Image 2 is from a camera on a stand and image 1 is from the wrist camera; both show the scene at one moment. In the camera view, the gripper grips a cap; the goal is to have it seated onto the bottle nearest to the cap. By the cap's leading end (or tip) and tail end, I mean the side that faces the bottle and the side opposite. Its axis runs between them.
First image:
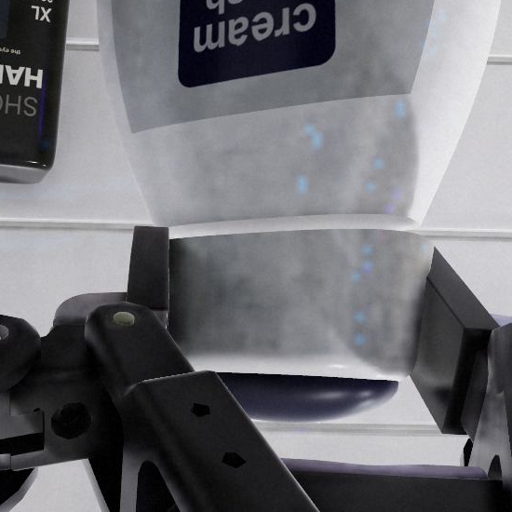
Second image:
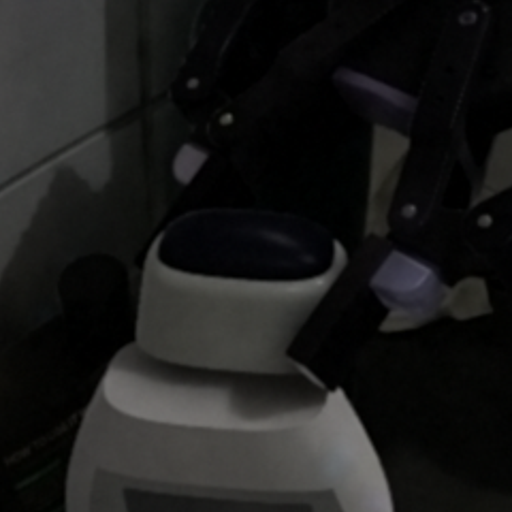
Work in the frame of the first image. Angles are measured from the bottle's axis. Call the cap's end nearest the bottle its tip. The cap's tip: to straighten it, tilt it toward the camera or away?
Toward, by 3°.
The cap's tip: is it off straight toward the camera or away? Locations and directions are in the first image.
Away, by 3°.
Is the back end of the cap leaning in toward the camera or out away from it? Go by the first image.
toward
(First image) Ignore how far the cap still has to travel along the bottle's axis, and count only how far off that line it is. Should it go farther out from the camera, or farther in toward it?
Farther out from the camera, 14.8 mm.
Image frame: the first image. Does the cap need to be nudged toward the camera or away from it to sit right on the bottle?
Away from it
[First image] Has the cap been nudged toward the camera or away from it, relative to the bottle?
Toward it
